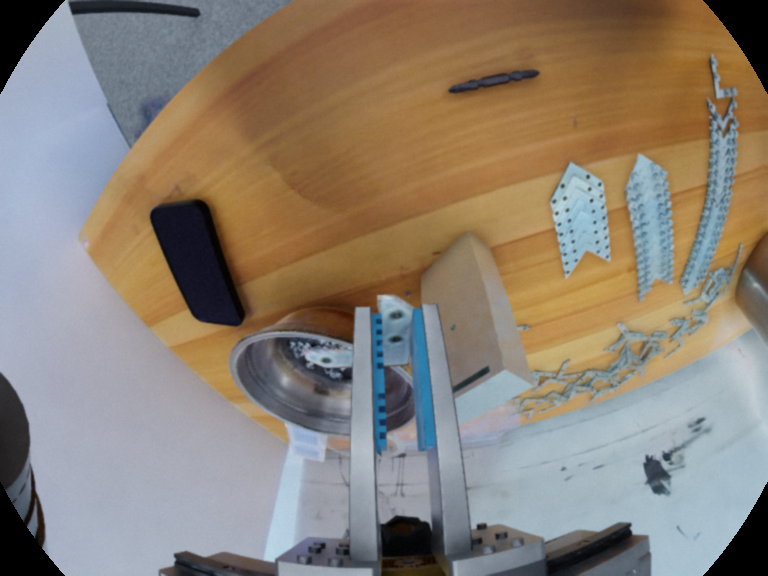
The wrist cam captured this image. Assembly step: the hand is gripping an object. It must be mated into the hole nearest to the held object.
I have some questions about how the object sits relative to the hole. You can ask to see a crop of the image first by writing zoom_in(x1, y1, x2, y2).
zoom_in(280, 240, 550, 510)
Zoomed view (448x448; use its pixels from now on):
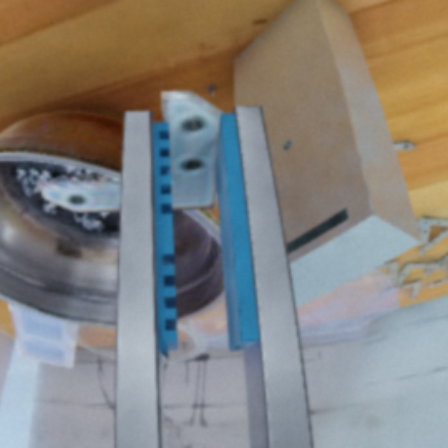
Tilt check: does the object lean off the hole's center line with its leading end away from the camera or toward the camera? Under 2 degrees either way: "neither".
Away
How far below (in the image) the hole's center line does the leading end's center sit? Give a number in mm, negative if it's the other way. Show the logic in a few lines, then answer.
Leading end at (215, 205), hole at (296, 243)
Gap along the axis ≈ 33.6 mm
Pushed straight in, it lands at (300, 246)
Its miss has a component of 1.2 px down in the image
Scale that way ≈ 3.25 px/mm
Offset = 1.2 / 3.25 = 0.4 mm
=> 0.4
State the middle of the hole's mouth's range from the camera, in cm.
15.6 cm
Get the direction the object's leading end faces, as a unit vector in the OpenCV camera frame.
[0.72, 0.47, 0.52]
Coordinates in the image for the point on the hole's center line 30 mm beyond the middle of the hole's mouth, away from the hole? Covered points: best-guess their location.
(222, 208)
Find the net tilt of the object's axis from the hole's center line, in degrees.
13 degrees
